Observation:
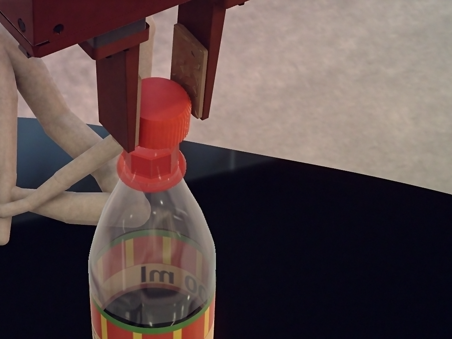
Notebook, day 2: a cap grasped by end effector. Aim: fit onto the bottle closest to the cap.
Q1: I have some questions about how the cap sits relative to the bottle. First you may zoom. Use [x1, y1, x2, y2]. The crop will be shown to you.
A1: [100, 60, 230, 190]
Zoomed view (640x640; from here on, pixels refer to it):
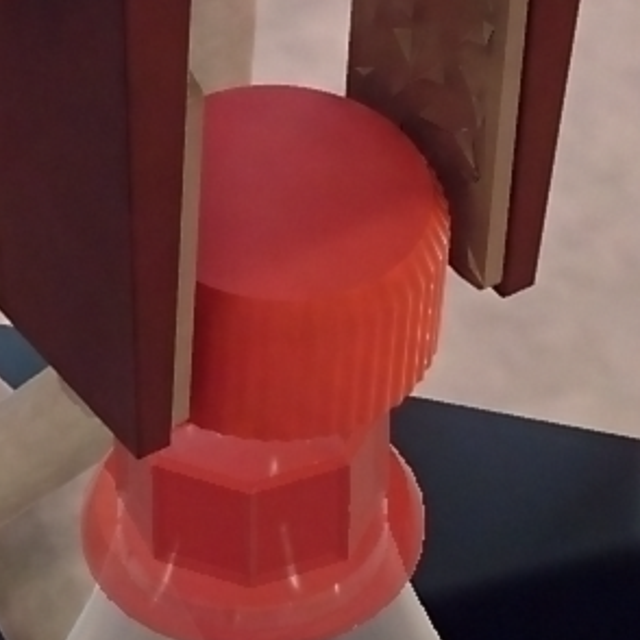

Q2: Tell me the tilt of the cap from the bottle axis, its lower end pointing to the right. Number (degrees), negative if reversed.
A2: -3

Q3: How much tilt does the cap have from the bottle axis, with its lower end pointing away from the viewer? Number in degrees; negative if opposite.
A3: 1

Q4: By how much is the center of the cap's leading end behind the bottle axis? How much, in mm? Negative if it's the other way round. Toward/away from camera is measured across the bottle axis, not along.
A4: -2
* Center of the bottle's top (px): (251, 395)
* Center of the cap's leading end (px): (271, 318)
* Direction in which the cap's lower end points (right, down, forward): [-0.08, 0.68, 0.73]
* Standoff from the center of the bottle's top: 12 mm
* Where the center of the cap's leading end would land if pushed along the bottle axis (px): (272, 414)
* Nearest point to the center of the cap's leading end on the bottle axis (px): (250, 300)
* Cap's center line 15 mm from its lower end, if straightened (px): (270, 195)
